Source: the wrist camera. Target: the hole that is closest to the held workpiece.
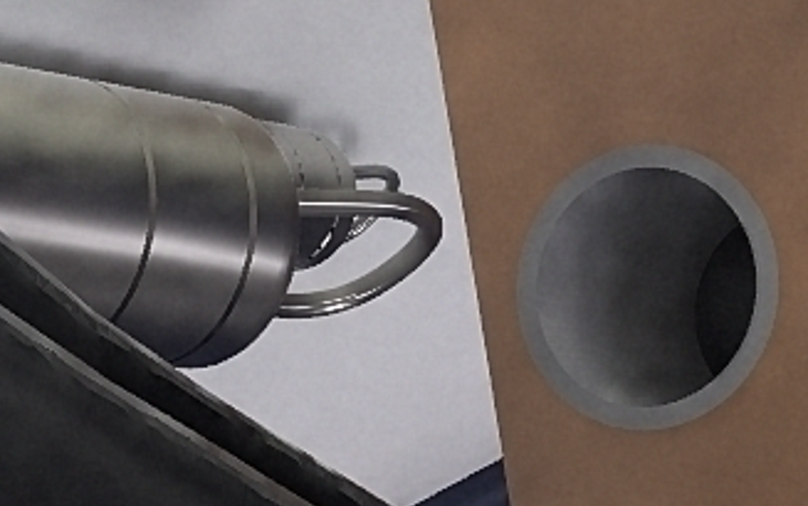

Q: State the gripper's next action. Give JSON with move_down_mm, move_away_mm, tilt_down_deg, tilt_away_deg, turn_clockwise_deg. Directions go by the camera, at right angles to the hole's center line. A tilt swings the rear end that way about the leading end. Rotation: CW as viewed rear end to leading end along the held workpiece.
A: {"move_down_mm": -1.1, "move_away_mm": -0.7, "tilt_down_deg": 0, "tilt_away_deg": -13, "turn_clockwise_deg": 0}
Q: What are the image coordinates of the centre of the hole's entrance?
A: [644, 286]
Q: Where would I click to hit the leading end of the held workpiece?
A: [409, 267]
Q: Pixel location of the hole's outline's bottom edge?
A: [624, 405]
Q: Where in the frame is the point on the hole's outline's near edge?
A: [755, 304]
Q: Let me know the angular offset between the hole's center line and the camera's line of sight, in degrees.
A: 26
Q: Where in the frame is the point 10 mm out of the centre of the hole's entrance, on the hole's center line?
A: [579, 276]
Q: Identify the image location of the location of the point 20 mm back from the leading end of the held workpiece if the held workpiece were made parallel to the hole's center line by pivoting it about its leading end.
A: [230, 239]
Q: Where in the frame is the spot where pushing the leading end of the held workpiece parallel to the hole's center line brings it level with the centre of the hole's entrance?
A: [632, 301]
